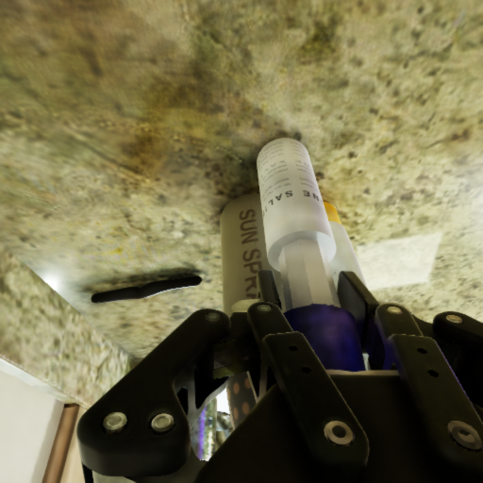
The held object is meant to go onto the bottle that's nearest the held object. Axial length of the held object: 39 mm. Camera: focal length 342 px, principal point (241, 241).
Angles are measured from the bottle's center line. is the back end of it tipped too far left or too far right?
left

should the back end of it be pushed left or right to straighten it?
right

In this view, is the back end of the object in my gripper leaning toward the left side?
Yes

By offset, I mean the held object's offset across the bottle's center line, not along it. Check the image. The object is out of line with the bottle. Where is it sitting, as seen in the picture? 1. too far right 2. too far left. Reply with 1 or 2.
2

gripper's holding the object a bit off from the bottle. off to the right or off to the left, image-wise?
to the left
